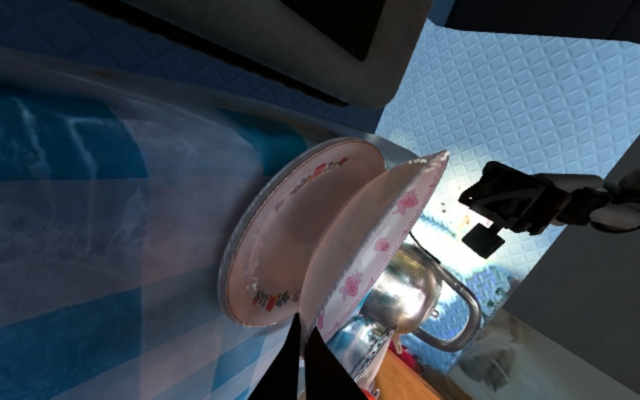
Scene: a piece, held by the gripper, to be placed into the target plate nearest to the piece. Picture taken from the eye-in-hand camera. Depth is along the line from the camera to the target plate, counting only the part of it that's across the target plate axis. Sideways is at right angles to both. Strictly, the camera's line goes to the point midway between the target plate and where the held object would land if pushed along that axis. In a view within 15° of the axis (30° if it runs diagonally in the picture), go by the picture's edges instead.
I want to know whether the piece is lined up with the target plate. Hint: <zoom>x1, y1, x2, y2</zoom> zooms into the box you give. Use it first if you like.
<zoom>130, 40, 490, 400</zoom>
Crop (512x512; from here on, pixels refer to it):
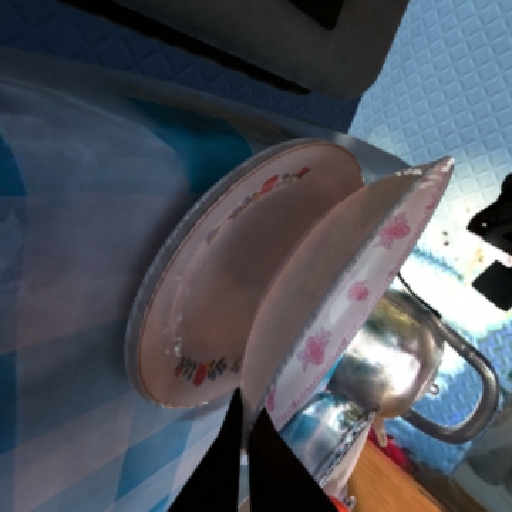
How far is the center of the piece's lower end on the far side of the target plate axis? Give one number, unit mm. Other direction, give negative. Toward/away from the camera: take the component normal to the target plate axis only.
5.5
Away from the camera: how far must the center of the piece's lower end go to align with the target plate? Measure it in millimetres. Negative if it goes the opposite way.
-5.5
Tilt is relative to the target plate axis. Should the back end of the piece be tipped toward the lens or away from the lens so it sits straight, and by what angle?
Toward the lens, 6.7°
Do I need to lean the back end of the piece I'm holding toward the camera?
Yes.
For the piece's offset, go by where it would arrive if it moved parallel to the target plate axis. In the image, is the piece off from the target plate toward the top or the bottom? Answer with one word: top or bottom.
top
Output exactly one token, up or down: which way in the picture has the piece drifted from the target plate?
up
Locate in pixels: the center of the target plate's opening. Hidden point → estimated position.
(275, 288)
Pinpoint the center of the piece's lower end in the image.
(310, 273)
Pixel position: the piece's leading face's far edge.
(323, 287)
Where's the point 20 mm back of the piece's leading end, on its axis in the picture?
(338, 293)
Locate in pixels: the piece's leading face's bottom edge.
(259, 343)
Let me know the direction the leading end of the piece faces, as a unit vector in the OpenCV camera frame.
[-0.74, -0.51, 0.44]
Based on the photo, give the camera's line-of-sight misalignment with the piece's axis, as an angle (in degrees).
74.2
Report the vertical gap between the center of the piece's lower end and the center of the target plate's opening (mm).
10.3
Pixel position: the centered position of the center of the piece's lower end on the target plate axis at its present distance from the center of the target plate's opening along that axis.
(288, 298)
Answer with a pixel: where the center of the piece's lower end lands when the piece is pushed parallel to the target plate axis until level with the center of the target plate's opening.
(297, 264)
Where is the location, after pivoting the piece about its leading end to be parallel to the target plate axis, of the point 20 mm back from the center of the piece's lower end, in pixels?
(337, 292)
